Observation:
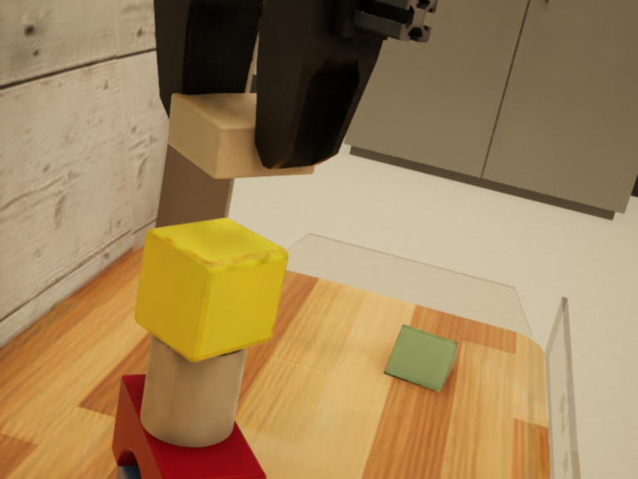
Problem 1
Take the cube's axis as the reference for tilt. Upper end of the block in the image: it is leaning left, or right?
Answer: left
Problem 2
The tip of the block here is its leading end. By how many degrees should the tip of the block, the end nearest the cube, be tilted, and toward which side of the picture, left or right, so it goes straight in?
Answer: 3° to the left
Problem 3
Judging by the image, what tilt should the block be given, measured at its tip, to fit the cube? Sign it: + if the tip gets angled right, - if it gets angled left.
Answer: -3°
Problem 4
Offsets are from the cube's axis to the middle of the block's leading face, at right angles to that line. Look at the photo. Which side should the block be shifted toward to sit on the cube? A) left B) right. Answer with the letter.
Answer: A
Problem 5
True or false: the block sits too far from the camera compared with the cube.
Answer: False
